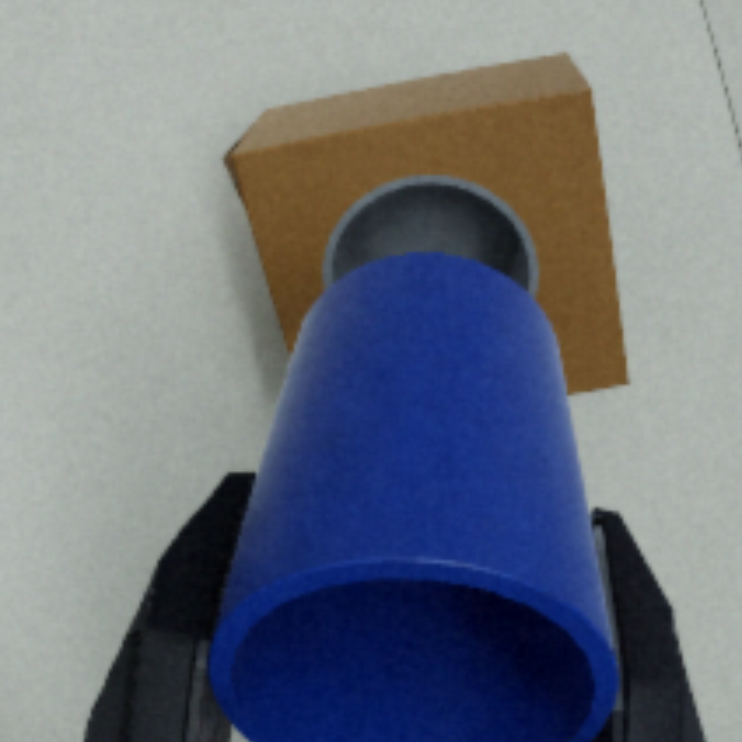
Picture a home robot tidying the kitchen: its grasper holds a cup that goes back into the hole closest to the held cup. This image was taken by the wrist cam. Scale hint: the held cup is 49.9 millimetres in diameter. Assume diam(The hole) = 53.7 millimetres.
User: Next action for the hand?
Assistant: Swing the cup's rear end 2° toward the camera, pivoting on its leading end. Shift the cup 15.1 mm away from the camera. Then guide it straight in.
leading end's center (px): [427, 373]
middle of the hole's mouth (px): [430, 278]
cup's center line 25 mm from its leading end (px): [422, 456]
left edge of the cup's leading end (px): [294, 367]
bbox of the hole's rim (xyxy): [331, 183, 529, 364]
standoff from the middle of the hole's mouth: 75.1 mm
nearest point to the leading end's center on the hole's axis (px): [426, 439]
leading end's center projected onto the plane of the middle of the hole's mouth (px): [431, 225]
